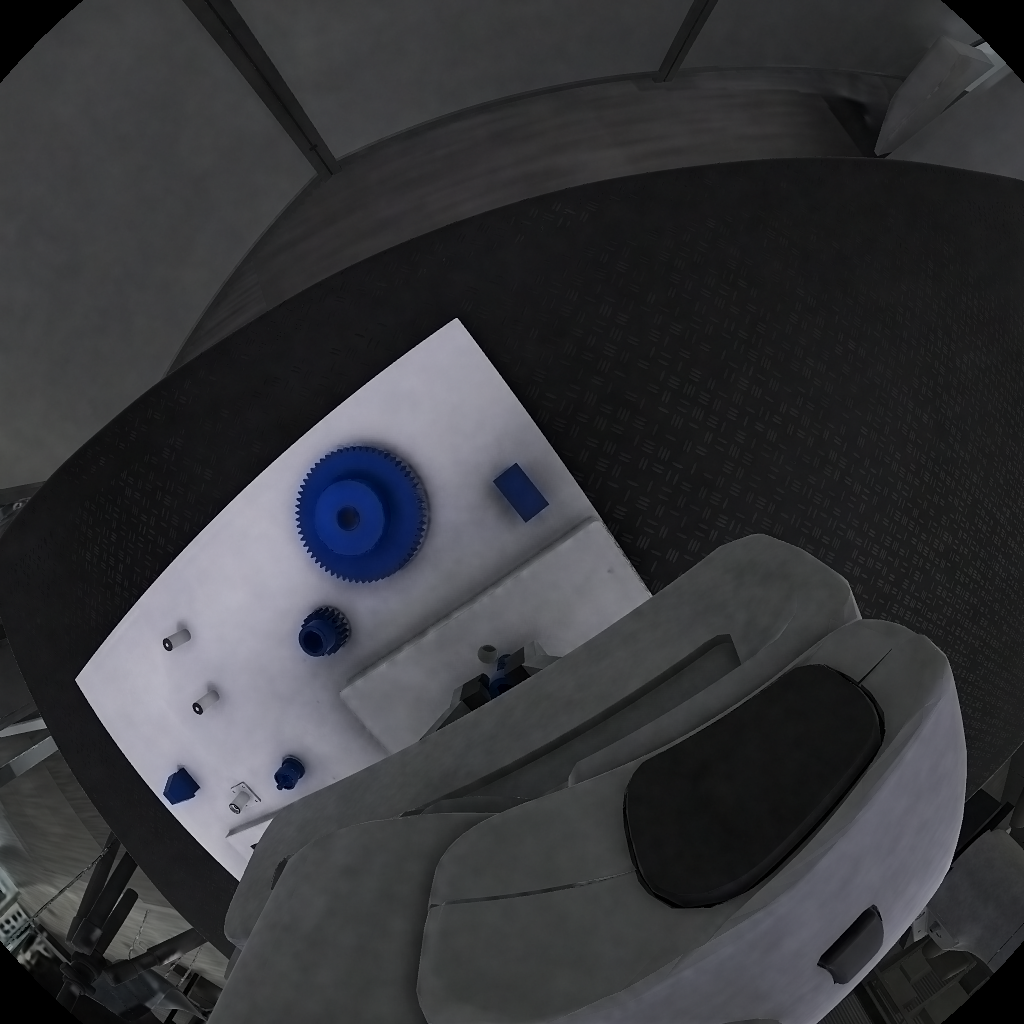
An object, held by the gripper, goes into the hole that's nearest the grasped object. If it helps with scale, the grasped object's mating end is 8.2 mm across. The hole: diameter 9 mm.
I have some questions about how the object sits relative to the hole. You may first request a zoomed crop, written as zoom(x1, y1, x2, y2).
zoom(460, 630, 560, 730)
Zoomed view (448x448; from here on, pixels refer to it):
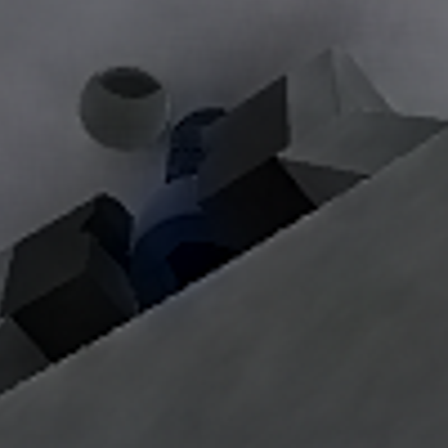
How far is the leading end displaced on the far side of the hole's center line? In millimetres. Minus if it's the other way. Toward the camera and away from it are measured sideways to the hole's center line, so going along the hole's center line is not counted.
+1.6
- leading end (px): (211, 143)
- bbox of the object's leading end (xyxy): [170, 106, 252, 179]
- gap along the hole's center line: 2.5 mm
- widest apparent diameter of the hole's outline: 90 px
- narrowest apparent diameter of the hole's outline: 80 px
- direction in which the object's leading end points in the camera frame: [0.02, -0.11, 0.99]
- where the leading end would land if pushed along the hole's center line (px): (211, 133)
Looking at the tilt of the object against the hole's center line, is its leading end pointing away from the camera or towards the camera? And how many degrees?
1° towards
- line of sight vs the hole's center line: 23°
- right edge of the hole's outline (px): (168, 114)
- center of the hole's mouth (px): (124, 109)
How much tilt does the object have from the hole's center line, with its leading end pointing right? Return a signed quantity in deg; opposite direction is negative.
+1
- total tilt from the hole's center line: 1°
